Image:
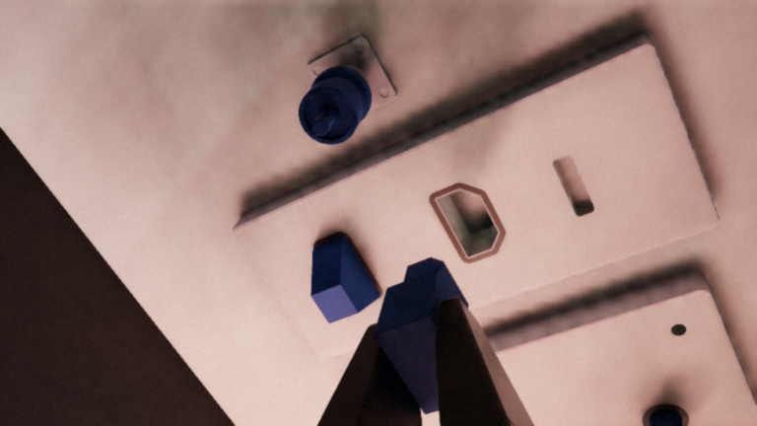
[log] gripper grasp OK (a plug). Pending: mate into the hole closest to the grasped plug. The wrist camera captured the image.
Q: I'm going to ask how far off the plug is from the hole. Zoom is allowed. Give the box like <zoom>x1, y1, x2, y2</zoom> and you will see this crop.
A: <zoom>270, 130, 520, 380</zoom>
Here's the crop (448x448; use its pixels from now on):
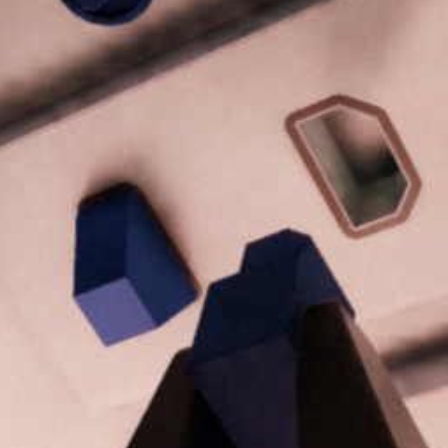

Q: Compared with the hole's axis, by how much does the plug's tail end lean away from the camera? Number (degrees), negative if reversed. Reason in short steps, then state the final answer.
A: Leading end at (304, 285)
20 mm back along its center line: (287, 389)
If it were straight, that would be at (288, 387)
The difference has a component of 2.3 px away from the camera
At about 7.13 px/mm, that's 2.3 / 7.13 = 0.3 mm
Its tail end leans asin(0.3 / 20) = 1° that way, so its leading end points towards the camera
=> +1

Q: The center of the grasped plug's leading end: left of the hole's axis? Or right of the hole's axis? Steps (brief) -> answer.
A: Leading end at (304, 285), hole at (358, 164)
Gap along the axis ≈ 27.5 mm
Pushed straight in, it lands at (321, 177)
Its miss has a component of 35.5 px left
Scale that way ≈ 6.99 px/mm
Offset = 35.5 / 6.99 = 5.1 mm
=> Left

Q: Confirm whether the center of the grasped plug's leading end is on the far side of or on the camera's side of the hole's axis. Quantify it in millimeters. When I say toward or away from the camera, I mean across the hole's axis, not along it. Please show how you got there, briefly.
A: Leading end at (304, 285), hole at (358, 164)
Gap along the axis ≈ 27.5 mm
Pushed straight in, it lands at (321, 177)
Its miss has a component of 17.8 px away from the camera
Scale that way ≈ 6.09 px/mm
Offset = 17.8 / 6.09 = 2.9 mm
=> 2.9 mm to the far side
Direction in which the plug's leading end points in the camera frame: [0.18, -0.48, 0.86]
